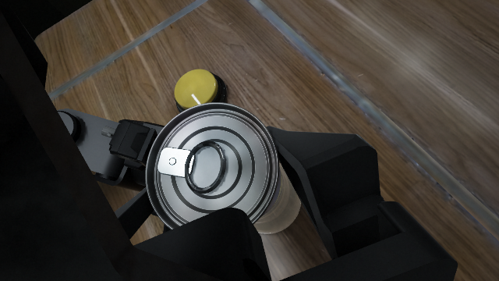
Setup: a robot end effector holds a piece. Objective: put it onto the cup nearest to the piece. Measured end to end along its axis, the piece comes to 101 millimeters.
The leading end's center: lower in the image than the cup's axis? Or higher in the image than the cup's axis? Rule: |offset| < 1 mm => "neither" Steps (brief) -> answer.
Leading end at (246, 181), cup at (250, 184)
Gap along the axis ≈ 6.9 mm
Pushed straight on, it lands at (248, 182)
Its miss has a component of 1.8 px toward the top of the picture
Scale that way ≈ 1.08 px/mm
Offset = 1.8 / 1.08 = 1.7 mm
=> Higher
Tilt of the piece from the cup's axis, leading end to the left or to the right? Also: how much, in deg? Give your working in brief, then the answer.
Leading end at (246, 181)
50 mm back along its center line: (233, 176)
If it were straight, that would be at (230, 169)
The difference has a component of 3.2 px to the right
At about 1.39 px/mm, that's 3.2 / 1.39 = 2.3 mm
Its tail end leans asin(2.3 / 50) = 3° that way, so its leading end points to the left
=> Left, 3°
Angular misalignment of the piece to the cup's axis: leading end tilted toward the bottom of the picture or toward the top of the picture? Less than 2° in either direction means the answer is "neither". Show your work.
Leading end at (246, 181)
50 mm back along its center line: (233, 176)
If it were straight, that would be at (230, 169)
The difference has a component of 7.3 px toward the bottom of the picture
At about 1.43 px/mm, that's 7.3 / 1.43 = 5.1 mm
Its tail end leans asin(5.1 / 50) = 6° that way, so its leading end points toward the top of the picture
=> Up
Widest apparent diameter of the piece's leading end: 73 px
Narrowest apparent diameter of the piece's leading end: 70 px
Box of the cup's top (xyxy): [220, 153, 282, 217]
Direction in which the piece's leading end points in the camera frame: [0.16, 0.24, 0.96]
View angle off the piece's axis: 11°
